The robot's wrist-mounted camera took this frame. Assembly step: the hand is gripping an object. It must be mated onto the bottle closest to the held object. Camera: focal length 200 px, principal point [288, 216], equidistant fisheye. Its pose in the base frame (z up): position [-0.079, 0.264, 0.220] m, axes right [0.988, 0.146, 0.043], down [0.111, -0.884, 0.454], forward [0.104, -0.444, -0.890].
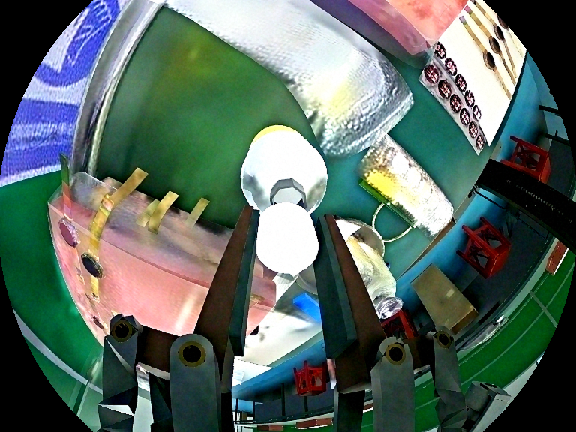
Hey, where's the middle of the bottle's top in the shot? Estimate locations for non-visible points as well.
[288, 203]
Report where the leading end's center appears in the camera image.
[285, 227]
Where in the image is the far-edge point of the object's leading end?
[287, 247]
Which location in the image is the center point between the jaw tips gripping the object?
[287, 230]
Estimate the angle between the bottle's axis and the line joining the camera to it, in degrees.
23°
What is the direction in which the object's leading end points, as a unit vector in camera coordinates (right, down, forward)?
[-0.04, -0.54, 0.84]
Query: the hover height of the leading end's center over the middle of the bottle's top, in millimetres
25 mm
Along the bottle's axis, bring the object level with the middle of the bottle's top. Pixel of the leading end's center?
[283, 206]
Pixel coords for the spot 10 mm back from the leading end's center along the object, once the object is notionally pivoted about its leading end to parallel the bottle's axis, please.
[285, 238]
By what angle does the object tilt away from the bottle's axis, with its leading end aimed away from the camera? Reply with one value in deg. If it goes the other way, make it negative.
-5
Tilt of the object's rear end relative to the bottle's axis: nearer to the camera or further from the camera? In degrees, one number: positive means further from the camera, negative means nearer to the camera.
5
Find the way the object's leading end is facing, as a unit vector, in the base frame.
[-0.01, 0.09, -1.00]
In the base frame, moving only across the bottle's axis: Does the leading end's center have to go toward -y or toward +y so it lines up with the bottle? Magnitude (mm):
+y, 3 mm
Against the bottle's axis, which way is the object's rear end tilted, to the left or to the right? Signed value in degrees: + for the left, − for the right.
1
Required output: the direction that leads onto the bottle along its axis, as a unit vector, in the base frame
[0.00, 0.00, -1.00]
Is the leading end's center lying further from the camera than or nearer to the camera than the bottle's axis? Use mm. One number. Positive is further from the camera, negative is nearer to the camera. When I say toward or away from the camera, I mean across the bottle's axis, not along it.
2
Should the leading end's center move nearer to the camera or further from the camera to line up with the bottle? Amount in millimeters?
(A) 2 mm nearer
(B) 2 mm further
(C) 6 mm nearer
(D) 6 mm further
A
